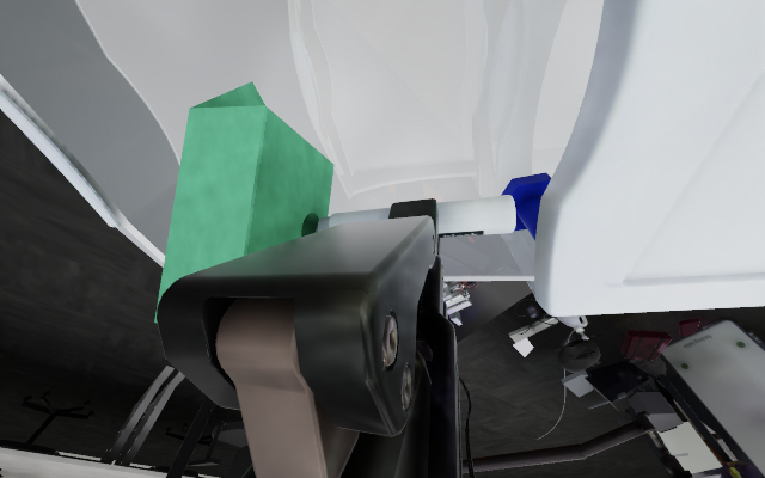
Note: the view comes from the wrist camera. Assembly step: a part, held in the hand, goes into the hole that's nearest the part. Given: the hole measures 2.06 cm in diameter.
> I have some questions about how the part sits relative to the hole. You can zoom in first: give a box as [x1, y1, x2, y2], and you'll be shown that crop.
[270, 170, 390, 290]
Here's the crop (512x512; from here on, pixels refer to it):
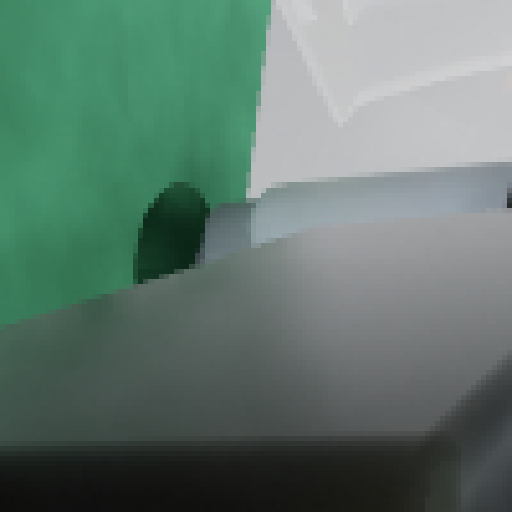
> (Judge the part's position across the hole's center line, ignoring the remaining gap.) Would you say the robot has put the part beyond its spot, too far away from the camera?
Yes
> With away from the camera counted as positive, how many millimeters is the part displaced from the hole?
2.3 mm
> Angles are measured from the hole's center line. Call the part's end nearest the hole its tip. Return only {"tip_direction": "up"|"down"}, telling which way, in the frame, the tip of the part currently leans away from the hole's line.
{"tip_direction": "down"}
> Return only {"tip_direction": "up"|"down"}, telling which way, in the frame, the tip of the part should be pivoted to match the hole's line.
{"tip_direction": "up"}
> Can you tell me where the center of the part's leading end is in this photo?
[197, 259]
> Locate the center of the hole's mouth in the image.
[177, 260]
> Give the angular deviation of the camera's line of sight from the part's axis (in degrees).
59
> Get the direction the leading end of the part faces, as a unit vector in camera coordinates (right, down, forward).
[-0.95, 0.07, 0.29]
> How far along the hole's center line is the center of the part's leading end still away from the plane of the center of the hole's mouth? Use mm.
1.6 mm
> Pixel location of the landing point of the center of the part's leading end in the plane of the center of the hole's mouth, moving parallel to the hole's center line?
[187, 258]
